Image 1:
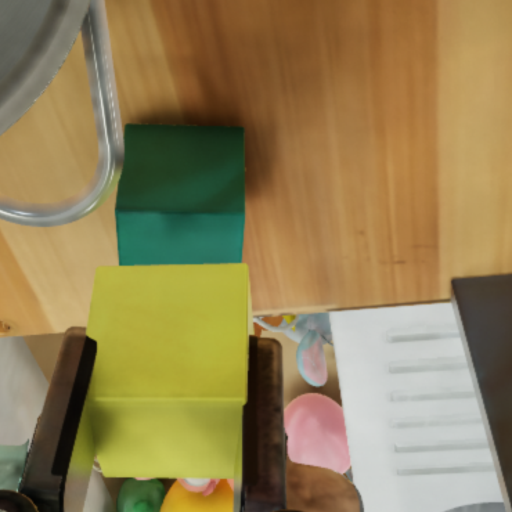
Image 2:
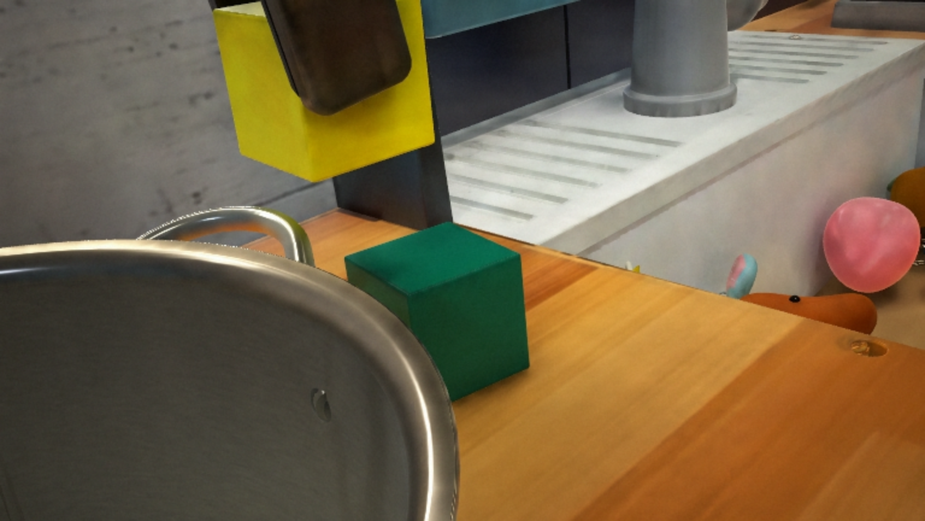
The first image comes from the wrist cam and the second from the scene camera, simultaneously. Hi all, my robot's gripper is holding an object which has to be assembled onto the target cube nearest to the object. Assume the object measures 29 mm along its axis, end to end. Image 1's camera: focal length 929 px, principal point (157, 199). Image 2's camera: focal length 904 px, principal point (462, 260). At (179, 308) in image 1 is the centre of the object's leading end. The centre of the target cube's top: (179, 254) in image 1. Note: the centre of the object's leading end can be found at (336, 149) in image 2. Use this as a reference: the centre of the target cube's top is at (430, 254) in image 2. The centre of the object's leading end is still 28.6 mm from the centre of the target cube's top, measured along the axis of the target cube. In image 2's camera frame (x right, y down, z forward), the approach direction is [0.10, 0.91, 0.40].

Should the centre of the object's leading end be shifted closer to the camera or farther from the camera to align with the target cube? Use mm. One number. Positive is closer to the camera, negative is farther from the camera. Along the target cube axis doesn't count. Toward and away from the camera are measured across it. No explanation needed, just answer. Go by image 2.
-7

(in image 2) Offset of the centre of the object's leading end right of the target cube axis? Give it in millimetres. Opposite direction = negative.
-16

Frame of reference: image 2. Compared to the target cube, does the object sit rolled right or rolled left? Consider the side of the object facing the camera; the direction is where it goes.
right

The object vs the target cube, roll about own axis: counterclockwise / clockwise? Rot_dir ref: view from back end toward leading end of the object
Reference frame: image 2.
counterclockwise

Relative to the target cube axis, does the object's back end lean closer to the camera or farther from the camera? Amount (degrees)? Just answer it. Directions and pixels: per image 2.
closer, 1 degree
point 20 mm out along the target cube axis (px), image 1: (176, 324)
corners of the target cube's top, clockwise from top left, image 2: (341, 255), (449, 219), (522, 253), (407, 296)
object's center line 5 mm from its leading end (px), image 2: (333, 125)
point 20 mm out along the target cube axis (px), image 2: (419, 169)
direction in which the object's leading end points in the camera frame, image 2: [0.09, 0.91, 0.41]
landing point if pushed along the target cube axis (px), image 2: (357, 277)
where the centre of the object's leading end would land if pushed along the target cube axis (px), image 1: (184, 202)
